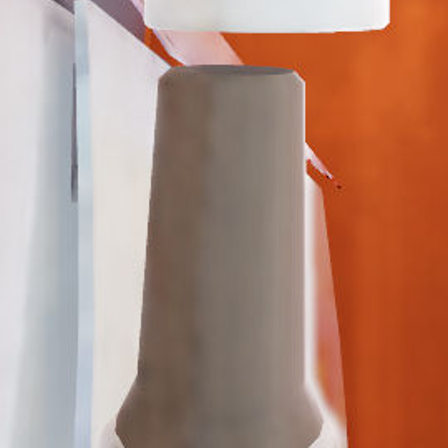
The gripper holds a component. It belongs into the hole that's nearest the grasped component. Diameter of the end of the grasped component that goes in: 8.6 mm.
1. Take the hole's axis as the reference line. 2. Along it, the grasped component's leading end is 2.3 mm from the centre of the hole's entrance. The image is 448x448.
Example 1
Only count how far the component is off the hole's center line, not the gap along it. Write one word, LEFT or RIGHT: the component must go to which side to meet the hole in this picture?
RIGHT
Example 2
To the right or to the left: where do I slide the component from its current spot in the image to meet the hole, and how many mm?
To the right, 2.1 mm
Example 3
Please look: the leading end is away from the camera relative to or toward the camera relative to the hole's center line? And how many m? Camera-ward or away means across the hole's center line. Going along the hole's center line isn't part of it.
Hard to tell from this view: somewhere between 0.0090 m toward and 0.0020 m away. I'd look again from closer, or from another side.
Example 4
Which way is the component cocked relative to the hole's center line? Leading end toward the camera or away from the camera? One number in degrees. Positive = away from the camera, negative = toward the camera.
0
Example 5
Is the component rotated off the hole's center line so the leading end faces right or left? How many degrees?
Right, 2°
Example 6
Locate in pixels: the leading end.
(232, 69)
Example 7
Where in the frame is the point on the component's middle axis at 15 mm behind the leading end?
(222, 347)
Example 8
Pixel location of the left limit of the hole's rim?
(160, 26)
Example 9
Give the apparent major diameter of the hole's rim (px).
211 px
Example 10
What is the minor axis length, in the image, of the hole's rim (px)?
8 px
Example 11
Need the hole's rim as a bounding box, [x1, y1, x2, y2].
[160, 22, 371, 29]
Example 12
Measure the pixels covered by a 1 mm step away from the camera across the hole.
0.7
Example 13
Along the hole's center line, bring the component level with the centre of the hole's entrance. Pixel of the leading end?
(232, 28)
